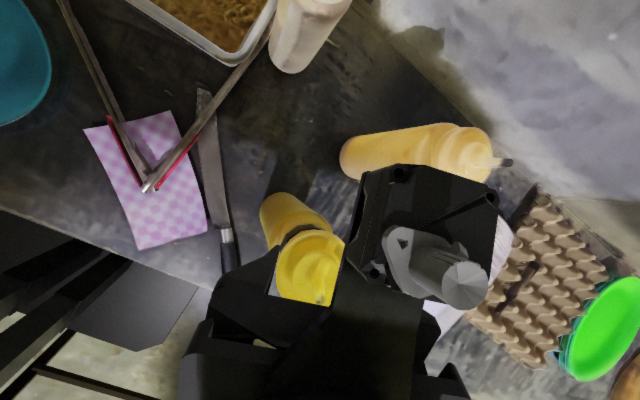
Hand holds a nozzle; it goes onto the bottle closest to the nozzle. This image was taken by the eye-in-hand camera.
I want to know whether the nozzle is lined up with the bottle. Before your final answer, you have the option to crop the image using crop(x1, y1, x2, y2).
crop(250, 200, 390, 340)
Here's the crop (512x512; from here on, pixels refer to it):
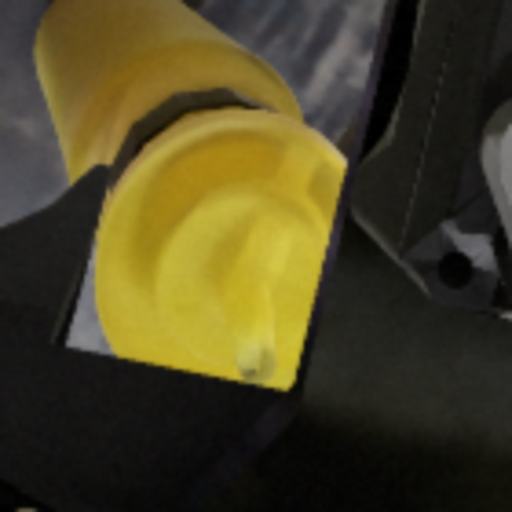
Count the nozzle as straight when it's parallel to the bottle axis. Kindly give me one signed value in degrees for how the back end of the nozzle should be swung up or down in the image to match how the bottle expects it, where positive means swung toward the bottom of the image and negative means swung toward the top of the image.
+4°
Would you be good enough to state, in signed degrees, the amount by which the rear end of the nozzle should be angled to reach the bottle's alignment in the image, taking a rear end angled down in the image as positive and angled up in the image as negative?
+4°
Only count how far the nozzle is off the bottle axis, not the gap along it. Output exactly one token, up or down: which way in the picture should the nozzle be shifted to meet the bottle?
down
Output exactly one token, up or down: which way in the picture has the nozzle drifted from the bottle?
up
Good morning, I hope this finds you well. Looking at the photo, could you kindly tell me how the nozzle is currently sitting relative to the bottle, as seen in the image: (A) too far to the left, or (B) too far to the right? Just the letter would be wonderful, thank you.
A
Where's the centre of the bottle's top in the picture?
(220, 203)
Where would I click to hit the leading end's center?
(234, 244)
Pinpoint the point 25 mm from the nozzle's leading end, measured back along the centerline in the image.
(244, 292)
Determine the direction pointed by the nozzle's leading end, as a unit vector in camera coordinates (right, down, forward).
[-0.09, -0.09, 0.99]
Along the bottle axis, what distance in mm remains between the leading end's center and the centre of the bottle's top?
36 mm
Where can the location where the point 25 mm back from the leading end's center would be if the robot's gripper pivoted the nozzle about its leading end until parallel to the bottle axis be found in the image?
(269, 299)
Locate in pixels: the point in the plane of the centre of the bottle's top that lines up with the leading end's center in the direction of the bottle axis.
(196, 186)
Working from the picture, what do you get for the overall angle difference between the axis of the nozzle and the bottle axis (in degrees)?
11
